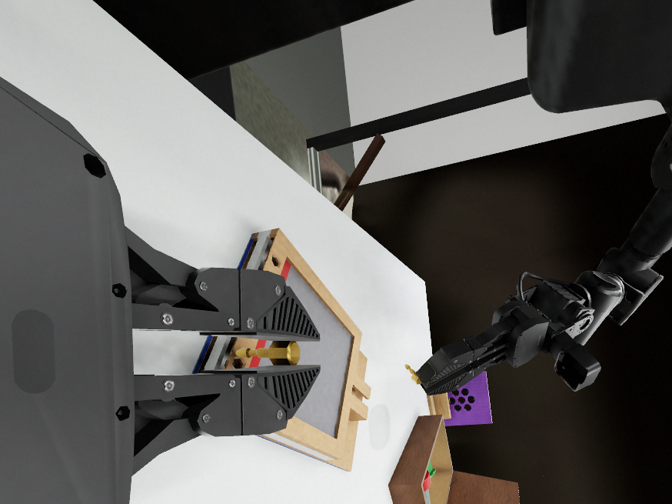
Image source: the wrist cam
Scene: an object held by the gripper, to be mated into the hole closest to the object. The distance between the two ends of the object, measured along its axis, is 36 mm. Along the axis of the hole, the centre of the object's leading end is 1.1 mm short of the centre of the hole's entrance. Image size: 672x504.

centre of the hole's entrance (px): (239, 364)

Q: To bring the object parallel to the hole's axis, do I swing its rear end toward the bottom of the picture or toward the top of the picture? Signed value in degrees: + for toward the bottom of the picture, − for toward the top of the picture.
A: -6.9

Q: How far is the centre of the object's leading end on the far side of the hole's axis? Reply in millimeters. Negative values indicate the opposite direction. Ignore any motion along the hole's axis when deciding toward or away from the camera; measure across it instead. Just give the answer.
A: -1.6
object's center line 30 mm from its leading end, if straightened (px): (279, 347)

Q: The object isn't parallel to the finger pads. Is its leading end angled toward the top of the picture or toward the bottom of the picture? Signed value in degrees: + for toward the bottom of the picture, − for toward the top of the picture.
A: -0.1
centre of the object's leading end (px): (236, 352)
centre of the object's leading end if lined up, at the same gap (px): (240, 363)

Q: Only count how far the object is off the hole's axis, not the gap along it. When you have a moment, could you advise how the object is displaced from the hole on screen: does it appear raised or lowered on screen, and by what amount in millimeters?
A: Raised, 6.9 mm
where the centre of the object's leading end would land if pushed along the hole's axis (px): (235, 353)
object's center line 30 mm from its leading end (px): (284, 353)

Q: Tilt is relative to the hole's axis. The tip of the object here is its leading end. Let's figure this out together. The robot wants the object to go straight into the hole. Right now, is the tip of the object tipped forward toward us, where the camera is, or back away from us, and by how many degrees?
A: Forward toward us, 10.1 degrees.

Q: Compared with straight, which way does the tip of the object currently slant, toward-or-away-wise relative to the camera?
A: Toward the camera
